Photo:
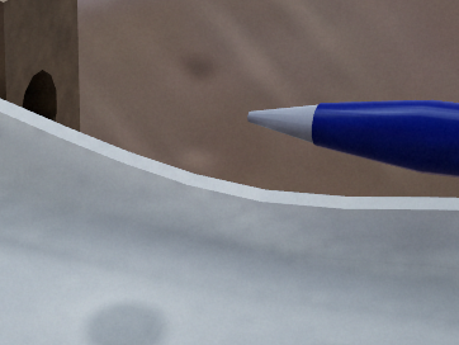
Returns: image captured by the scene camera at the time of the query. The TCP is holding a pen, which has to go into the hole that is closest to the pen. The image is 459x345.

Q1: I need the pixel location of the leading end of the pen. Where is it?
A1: x=249, y=116
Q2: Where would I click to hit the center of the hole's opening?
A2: x=38, y=113
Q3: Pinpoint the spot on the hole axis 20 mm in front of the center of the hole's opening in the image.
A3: x=202, y=133
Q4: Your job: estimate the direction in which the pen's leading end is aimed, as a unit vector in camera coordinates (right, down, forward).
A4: [-0.89, -0.11, 0.44]
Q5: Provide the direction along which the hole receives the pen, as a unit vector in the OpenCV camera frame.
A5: [-0.89, -0.11, 0.43]
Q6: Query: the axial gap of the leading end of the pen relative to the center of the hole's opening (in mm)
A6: 25
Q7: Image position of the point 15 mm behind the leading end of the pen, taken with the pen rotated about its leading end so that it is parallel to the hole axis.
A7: x=380, y=132
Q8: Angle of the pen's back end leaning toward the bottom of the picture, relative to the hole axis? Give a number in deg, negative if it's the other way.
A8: 0
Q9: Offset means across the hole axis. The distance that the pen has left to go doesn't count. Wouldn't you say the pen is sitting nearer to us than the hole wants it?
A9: No
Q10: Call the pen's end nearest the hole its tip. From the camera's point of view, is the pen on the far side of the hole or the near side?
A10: The far side
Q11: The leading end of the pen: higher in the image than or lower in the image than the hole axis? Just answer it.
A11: Higher
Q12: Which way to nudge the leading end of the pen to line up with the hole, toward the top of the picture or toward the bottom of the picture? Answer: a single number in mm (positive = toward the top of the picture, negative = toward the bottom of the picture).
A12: -2
